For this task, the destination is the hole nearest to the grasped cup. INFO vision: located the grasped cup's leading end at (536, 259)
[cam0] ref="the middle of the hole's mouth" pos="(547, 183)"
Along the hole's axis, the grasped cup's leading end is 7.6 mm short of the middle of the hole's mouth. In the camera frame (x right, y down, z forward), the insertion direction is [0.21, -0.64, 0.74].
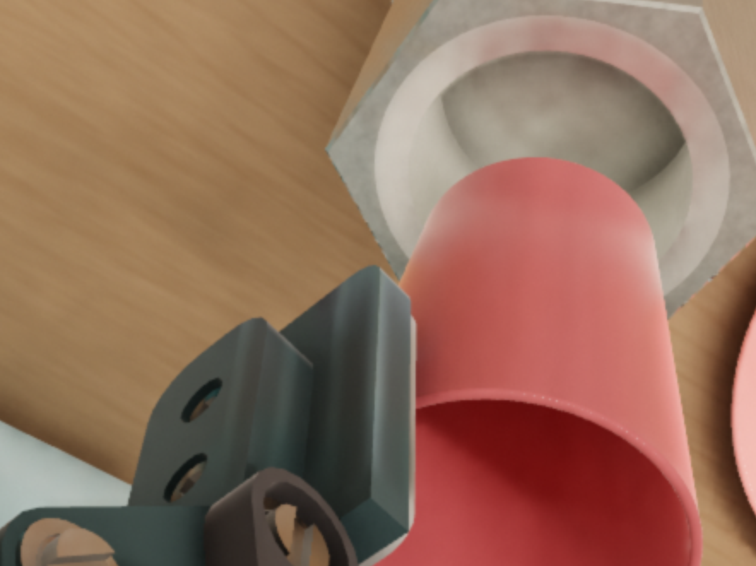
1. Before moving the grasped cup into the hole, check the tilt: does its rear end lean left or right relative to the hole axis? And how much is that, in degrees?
3° right

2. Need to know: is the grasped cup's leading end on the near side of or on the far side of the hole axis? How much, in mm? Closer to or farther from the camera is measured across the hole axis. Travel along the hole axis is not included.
7.0 mm to the far side
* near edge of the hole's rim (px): (575, 53)
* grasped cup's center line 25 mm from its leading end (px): (521, 376)
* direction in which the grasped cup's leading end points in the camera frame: [0.16, -0.66, 0.74]
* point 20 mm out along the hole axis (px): (528, 266)
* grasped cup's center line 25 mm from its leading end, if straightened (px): (511, 373)
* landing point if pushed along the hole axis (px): (543, 228)
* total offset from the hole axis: 7.0 mm
